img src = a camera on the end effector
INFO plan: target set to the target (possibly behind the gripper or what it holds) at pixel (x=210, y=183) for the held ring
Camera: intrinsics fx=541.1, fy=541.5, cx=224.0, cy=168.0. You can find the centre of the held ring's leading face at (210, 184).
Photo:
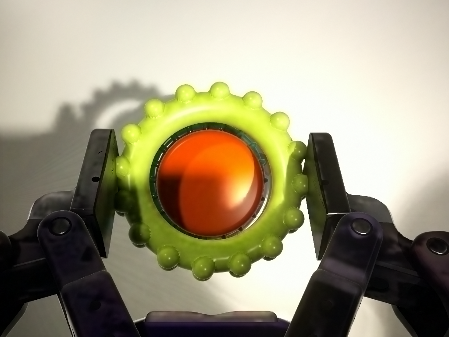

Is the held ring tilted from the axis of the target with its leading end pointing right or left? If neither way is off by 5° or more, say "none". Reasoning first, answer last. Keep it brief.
Leading end at (210, 184)
10 mm back along its center line: (211, 177)
If it were straight, that would be at (211, 185)
The difference has a component of 0.4 px right
At about 3.0 px/mm, that's 0.4 / 3.0 = 0.1 mm
Its tail end leans asin(0.1 / 10) = 1° that way, so its leading end points left
Final answer: none

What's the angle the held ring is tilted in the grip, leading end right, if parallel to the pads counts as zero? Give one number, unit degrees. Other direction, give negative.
0

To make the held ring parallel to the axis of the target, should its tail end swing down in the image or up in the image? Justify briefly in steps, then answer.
Leading end at (210, 184)
10 mm back along its center line: (211, 177)
If it were straight, that would be at (211, 185)
The difference has a component of 7.6 px up in the image
At about 3.0 px/mm, that's 7.6 / 3.0 = 2.5 mm
Its tail end leans asin(2.5 / 10) = 14° that way, so its leading end points down in the image
Final answer: down
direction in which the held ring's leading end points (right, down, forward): [-0.05, 0.26, 0.97]

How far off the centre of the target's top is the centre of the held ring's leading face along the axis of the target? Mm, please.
Hard to tell when looking along the axis: probably 6 to 27 mm. A side view would help.
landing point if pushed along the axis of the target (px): (210, 183)
